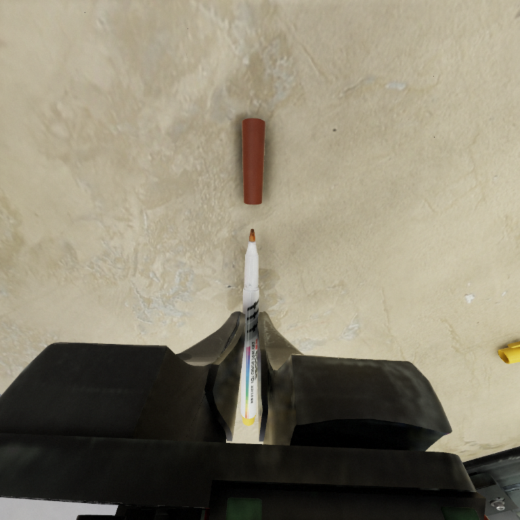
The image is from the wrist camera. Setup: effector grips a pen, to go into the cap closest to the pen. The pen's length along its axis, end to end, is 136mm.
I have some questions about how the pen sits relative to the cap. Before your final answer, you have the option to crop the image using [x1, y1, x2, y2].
[190, 180, 300, 290]
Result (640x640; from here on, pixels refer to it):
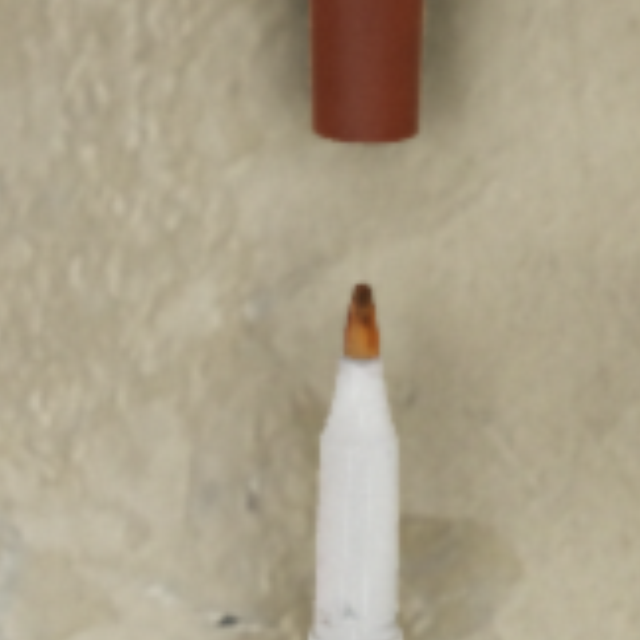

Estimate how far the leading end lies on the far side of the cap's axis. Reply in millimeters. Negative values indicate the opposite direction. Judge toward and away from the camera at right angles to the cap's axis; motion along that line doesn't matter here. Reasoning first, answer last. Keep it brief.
Leading end at [362, 283], cap at [365, 130]
Gap along the axis ≈ 12.9 mm
Pushed straight in, it lands at [364, 152]
Its miss has a component of 21.6 px to the near side
Scale that way ≈ 2.53 px/mm
Offset = 21.6 / 2.53 = 8.5 mm
Final answer: -8.5

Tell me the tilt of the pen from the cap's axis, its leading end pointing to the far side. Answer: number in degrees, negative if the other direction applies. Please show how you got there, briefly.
Leading end at [362, 283]
30 mm back along its center line: [356, 573]
If it were straight, that would be at [359, 544]
The difference has a component of 35.4 px to the near side
At about 4.9 px/mm, that's 35.4 / 4.9 = 7.2 mm
Its back end leans asin(7.2 / 30) = 14° that way, so its leading end points to the far side
Final answer: +14
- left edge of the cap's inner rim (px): [318, 130]
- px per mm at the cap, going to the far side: 2.4
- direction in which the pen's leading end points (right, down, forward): [0.03, -0.97, -0.23]
